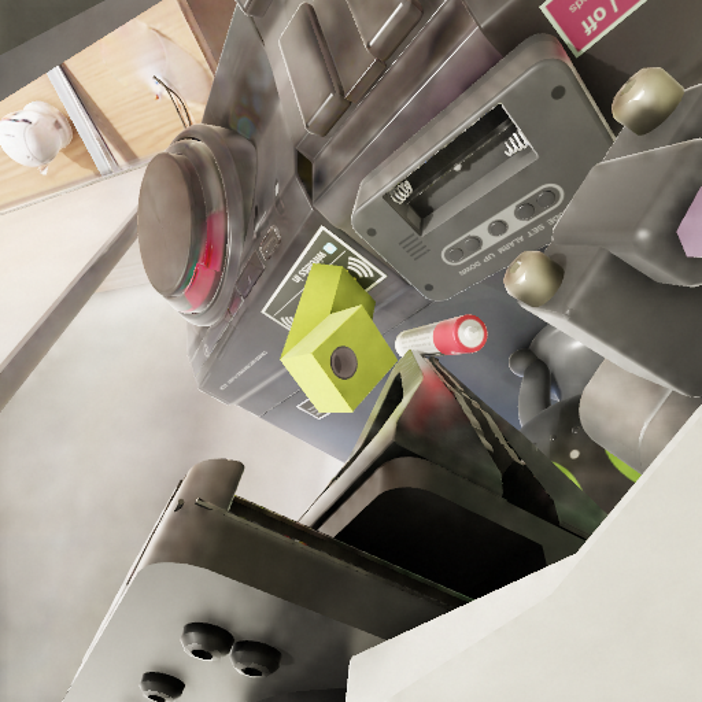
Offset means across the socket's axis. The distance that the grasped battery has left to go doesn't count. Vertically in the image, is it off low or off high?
High
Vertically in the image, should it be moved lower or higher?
Lower
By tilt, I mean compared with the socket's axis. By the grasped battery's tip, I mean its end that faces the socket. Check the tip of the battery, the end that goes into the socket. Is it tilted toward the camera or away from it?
Away from it
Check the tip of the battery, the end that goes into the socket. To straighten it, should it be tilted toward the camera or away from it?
Toward the camera
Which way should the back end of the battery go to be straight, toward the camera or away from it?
Away from the camera, by 22°.
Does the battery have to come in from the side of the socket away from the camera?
Yes
